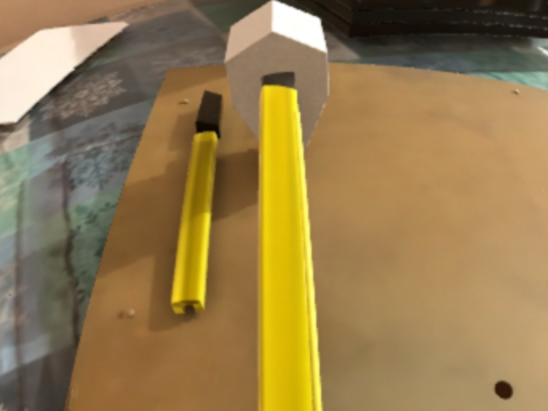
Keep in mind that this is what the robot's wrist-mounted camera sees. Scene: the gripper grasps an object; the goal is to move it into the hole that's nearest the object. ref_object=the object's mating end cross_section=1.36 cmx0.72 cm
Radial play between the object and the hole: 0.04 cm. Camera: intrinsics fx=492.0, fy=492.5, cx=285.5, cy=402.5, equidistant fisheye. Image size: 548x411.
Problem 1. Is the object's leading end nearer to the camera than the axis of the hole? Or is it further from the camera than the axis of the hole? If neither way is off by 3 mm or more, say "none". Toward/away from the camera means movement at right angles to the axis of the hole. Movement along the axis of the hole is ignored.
Nearer

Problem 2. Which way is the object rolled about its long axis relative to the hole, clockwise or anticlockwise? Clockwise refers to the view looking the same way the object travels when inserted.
Clockwise

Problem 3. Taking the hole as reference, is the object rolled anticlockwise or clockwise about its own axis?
Clockwise

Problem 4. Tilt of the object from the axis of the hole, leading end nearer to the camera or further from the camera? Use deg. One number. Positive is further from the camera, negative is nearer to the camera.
-9

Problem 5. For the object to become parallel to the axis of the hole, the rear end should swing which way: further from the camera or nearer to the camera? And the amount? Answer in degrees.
Nearer, 9°

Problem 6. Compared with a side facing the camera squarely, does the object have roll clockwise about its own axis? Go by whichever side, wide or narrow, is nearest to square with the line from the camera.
Yes

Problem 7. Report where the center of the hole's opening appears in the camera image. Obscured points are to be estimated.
(278, 80)

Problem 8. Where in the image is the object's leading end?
(278, 92)

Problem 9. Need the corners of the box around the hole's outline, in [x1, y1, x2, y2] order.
[260, 71, 295, 89]

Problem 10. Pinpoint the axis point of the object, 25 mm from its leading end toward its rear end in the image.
(279, 135)

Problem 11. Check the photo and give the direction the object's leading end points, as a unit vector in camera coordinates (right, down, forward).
[-0.02, -0.96, 0.28]

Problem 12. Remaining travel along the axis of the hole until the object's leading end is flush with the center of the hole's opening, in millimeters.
26.8 mm

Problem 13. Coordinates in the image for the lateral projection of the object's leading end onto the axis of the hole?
(279, 110)

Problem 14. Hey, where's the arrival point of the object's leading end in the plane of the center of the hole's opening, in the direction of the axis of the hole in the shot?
(277, 63)
